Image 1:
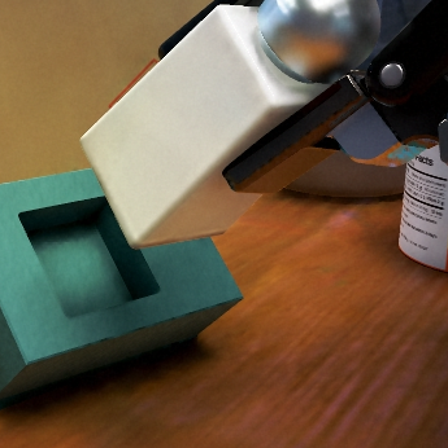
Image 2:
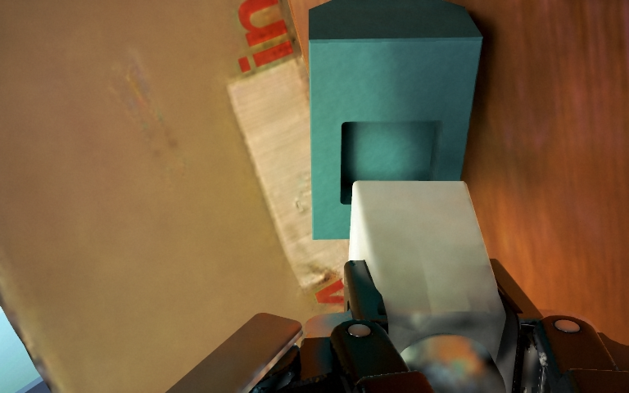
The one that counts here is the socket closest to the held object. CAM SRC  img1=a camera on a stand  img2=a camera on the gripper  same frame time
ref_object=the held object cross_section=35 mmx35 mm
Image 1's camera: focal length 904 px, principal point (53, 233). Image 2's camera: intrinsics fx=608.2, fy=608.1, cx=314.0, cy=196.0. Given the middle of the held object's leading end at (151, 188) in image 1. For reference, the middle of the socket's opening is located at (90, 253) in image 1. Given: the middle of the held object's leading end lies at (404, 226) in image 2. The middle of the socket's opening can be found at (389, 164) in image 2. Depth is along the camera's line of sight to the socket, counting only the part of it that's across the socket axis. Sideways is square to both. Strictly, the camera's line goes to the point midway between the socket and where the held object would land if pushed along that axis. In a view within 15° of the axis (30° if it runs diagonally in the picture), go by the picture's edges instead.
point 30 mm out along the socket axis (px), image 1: (137, 201)
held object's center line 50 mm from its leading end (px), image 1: (268, 72)
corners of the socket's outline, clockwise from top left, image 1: (16, 213), (111, 194), (162, 292), (66, 319)
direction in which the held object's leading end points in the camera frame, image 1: [-0.47, 0.51, 0.72]
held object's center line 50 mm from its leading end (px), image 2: (433, 338)
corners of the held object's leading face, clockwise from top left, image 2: (352, 178), (466, 179), (451, 269), (347, 269)
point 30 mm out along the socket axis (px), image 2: (399, 213)
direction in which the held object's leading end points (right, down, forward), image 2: [-0.02, -0.52, 0.86]
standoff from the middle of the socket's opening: 37.2 mm
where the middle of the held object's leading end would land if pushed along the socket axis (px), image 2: (391, 163)
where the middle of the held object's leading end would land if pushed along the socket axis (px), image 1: (91, 254)

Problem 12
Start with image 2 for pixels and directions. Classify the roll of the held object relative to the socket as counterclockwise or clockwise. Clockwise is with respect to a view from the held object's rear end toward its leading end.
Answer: clockwise

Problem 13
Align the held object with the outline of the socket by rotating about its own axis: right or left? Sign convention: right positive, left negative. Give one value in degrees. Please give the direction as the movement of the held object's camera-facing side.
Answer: -2

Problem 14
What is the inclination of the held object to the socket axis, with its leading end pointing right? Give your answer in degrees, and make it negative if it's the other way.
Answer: -1

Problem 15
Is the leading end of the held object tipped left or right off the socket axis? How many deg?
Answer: left, 1 deg

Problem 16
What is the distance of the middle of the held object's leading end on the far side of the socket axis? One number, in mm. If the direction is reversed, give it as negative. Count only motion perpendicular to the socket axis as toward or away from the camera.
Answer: -0.1

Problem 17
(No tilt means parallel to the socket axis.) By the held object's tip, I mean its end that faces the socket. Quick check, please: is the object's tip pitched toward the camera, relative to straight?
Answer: No

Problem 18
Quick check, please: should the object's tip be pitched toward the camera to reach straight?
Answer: Yes
